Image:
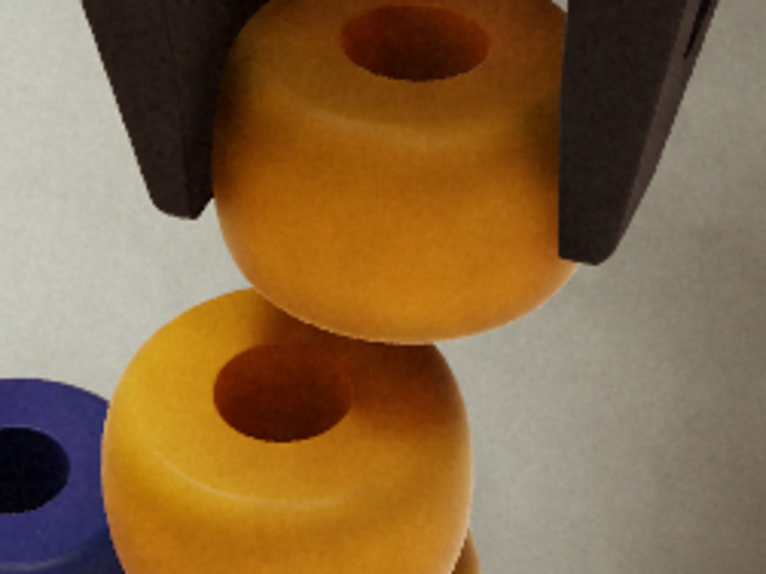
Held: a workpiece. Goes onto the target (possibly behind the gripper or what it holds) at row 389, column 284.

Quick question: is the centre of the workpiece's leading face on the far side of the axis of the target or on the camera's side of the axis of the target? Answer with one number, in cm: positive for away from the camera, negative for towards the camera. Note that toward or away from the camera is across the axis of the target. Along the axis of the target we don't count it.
0.56

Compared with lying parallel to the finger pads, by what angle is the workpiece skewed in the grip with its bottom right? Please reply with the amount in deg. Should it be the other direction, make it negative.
0

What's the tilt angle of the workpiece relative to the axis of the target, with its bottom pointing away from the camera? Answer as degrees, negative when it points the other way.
-9

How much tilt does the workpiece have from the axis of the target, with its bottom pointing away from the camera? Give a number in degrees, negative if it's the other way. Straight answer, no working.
-9

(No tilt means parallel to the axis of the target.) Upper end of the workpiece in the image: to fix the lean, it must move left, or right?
left

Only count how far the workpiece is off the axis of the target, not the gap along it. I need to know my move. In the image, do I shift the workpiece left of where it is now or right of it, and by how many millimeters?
Left of it, 9.0 mm

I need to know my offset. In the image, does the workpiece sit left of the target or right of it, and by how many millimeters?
Right of it, 9.0 mm

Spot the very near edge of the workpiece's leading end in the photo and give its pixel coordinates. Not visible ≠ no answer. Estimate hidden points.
[407, 356]

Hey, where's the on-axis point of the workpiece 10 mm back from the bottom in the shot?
[409, 141]

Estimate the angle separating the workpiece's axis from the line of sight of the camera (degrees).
56

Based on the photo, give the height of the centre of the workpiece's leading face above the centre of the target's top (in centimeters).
0.84

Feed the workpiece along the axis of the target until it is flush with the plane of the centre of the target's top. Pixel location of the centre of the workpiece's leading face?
[401, 333]

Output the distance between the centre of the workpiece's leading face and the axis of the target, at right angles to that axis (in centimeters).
1.06
